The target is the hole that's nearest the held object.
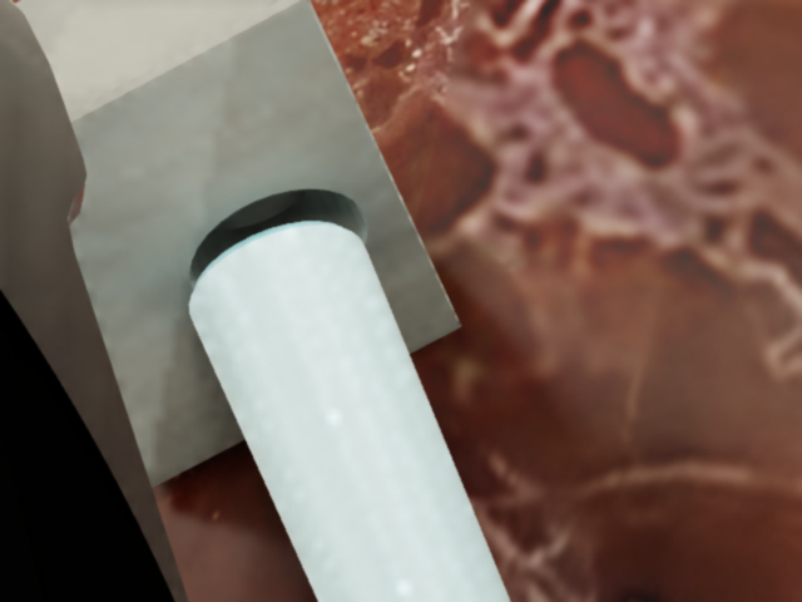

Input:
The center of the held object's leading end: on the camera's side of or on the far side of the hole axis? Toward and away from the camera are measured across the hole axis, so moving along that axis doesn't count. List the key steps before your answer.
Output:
Leading end at (272, 267), hole at (281, 255)
Gap along the axis ≈ 3.2 mm
Pushed straight in, it lands at (265, 251)
Its miss has a component of 10.0 px towards the camera
Scale that way ≈ 3.92 px/mm
Offset = 10.0 / 3.92 = 2.6 mm
Final answer: camera's side
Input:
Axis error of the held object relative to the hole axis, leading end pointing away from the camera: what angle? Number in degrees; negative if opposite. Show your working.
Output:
Leading end at (272, 267)
30 mm back along its center line: (347, 442)
If it were straight, that would be at (344, 434)
The difference has a component of 9.9 px away from the camera
At about 3.12 px/mm, that's 9.9 / 3.12 = 3.2 mm
Its back end leans asin(3.2 / 30) = 6° that way, so its leading end points towards the camera
Final answer: -6
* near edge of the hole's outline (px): (257, 199)
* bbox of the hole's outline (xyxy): [190, 189, 367, 314]
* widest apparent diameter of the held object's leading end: 172 px
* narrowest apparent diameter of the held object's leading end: 86 px
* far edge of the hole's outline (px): (301, 303)
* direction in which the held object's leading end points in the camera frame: [-0.40, -0.81, 0.42]
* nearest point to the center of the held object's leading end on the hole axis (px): (288, 271)
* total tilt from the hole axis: 6°
